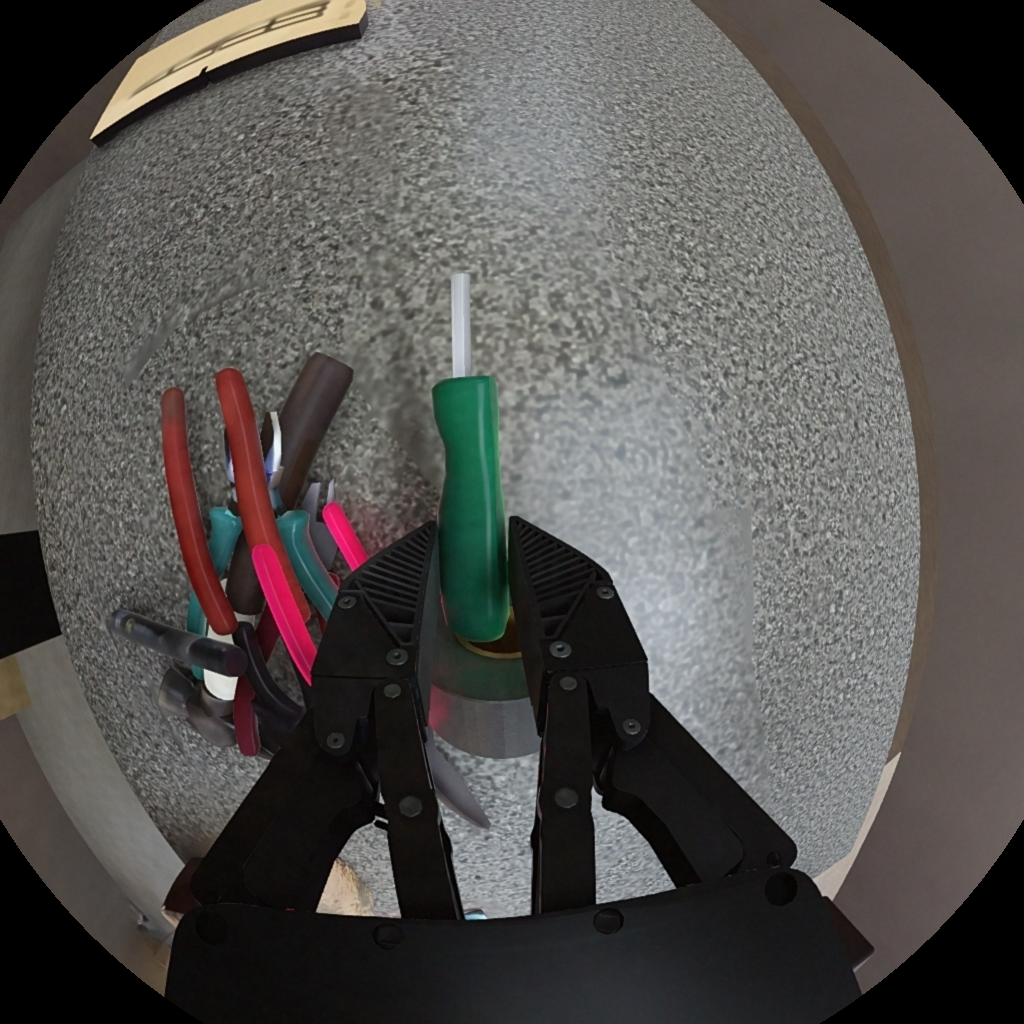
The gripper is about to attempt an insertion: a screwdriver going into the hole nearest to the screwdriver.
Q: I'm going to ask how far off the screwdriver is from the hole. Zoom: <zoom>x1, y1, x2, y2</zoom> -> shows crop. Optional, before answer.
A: <zoom>270, 410, 590, 730</zoom>
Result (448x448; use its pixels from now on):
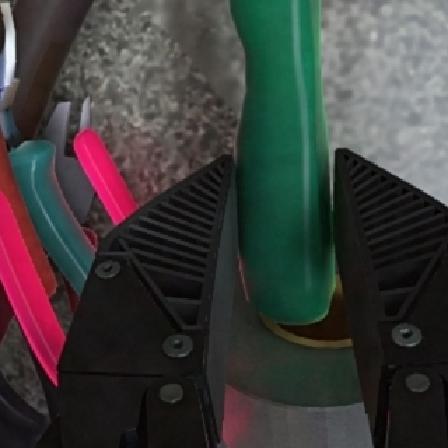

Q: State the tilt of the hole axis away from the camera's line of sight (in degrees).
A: 47 degrees

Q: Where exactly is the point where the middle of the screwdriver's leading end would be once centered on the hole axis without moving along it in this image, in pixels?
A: (320, 303)

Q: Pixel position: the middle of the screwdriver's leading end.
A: (296, 315)

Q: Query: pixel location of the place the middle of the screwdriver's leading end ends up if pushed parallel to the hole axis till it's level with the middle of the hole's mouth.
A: (296, 319)

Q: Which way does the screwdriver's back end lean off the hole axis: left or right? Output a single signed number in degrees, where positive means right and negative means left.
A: -1

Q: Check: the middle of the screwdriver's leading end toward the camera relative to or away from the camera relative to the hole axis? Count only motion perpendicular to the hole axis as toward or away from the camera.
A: Toward

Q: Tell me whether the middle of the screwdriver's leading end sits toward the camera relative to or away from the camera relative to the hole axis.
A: Toward

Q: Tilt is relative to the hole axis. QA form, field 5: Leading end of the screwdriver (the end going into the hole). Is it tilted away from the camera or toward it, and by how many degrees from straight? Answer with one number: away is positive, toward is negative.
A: -12°

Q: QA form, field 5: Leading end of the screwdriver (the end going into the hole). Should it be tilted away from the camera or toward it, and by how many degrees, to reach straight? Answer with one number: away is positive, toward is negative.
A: 12°

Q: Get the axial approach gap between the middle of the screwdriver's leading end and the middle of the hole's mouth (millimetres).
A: 2 mm

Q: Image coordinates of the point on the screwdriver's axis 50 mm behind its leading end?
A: (283, 139)

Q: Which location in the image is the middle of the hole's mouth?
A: (321, 308)

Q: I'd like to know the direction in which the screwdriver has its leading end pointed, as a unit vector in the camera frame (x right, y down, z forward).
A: [0.04, 0.97, 0.25]
